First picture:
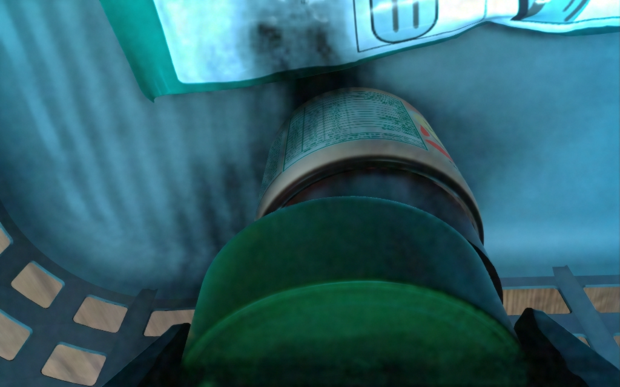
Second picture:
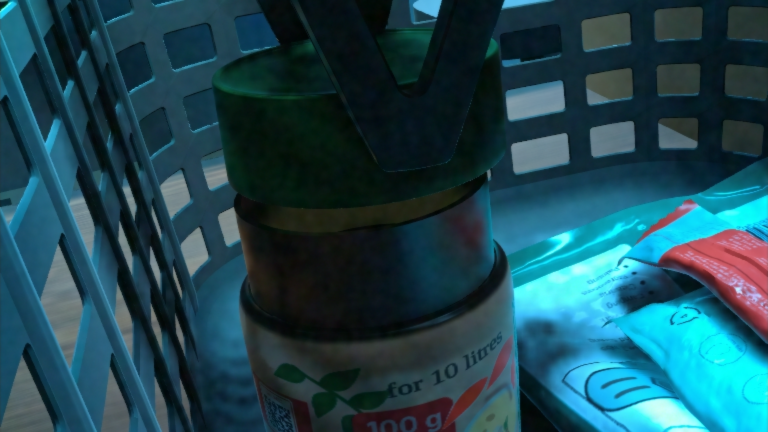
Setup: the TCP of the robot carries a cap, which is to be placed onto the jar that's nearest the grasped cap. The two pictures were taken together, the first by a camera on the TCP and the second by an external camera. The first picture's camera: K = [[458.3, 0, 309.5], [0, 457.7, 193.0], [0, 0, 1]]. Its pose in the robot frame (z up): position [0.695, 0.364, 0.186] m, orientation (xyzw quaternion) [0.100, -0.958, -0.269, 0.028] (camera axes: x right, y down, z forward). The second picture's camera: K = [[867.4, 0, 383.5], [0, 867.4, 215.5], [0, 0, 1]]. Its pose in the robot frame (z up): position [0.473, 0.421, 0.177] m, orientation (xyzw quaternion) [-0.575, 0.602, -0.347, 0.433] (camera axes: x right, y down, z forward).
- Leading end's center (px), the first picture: (344, 319)
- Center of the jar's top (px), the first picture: (378, 319)
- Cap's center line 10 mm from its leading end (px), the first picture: (347, 354)
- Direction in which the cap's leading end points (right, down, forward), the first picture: [0.00, -0.51, 0.86]
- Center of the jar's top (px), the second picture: (360, 182)
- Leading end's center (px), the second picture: (366, 155)
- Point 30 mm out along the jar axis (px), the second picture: (341, 55)
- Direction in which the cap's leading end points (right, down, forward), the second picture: [0.11, 0.92, 0.38]
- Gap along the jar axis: 3.2 mm
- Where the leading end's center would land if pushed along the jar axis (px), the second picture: (368, 168)
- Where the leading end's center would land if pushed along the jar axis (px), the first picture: (343, 309)
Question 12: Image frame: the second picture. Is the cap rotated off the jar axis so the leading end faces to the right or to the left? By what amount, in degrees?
1° left
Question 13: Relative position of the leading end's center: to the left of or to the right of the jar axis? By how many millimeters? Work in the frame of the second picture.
2.4 mm right
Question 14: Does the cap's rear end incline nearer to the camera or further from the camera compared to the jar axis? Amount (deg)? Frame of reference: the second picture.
0°
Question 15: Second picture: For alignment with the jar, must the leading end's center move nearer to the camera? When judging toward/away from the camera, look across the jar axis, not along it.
Yes
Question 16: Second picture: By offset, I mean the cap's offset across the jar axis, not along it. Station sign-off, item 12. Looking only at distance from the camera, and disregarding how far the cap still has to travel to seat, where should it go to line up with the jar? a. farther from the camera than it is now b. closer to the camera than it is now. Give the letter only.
b
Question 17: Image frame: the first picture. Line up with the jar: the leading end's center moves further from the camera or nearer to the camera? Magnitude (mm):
4.5 mm further
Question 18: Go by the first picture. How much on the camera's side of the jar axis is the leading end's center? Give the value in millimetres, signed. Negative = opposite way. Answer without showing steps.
4.5
